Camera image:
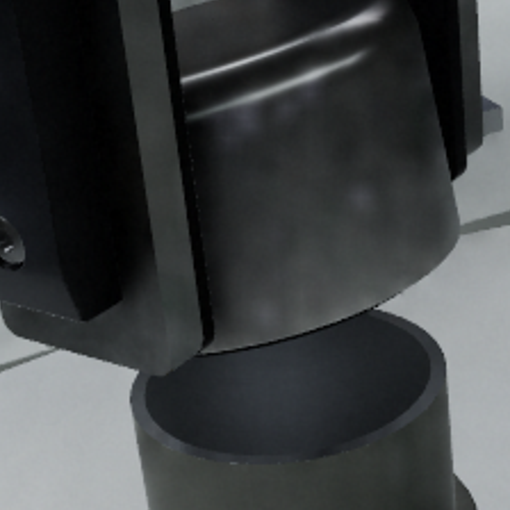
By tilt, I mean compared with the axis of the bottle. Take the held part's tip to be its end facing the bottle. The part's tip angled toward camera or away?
toward

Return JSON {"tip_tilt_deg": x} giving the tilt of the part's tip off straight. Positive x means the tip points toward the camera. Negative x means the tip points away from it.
{"tip_tilt_deg": 8}

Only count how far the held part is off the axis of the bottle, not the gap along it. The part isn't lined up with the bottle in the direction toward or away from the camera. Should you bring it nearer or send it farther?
Nearer

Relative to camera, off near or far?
Far

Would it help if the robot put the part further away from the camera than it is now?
No

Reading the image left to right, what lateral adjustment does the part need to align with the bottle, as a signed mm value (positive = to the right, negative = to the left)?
+0.7 mm

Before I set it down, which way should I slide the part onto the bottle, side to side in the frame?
Right

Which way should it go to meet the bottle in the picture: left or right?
Right

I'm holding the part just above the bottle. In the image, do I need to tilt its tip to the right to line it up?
No
